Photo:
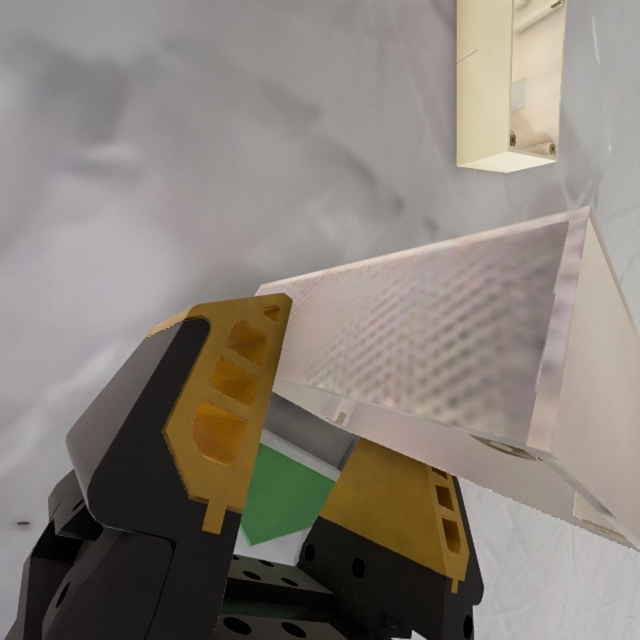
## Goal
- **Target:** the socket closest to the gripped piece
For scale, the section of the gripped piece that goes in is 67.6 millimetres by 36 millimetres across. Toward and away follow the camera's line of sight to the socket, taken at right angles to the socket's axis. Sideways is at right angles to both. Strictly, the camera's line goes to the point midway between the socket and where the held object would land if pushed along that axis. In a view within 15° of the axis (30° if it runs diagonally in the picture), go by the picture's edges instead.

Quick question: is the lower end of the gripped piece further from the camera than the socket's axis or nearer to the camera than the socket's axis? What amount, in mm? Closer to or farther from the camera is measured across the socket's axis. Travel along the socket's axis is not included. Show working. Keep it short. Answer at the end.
Leading end at (298, 359), socket at (326, 422)
Gap along the axis ≈ 5.3 mm
Pushed straight in, it lands at (293, 356)
Its miss has a component of 61.3 px nearer to the camera
Scale that way ≈ 1.64 px/mm
Offset = 61.3 / 1.64 = 37.4 mm
Answer: Nearer, 37.4 mm
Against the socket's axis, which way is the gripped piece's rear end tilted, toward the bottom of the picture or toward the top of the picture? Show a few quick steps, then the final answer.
Leading end at (298, 359)
50 mm back along its center line: (378, 377)
If it were straight, that would be at (372, 394)
The difference has a component of 16.9 px toward the top of the picture
At about 3.09 px/mm, that's 16.9 / 3.09 = 5.5 mm
Its rear end leans asin(5.5 / 50) = 6° that way, so its leading end points toward the bottom of the picture
Answer: Up
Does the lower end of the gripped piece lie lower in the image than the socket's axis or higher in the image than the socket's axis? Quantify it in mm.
Higher, 18.6 mm
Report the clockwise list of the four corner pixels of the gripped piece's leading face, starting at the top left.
(260, 283), (361, 360), (331, 424), (214, 358)
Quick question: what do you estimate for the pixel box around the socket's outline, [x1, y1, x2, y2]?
[253, 355, 382, 478]
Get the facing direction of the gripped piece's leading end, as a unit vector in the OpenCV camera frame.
[-0.57, -0.02, 0.82]
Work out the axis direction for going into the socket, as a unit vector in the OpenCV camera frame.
[-0.53, -0.12, 0.84]
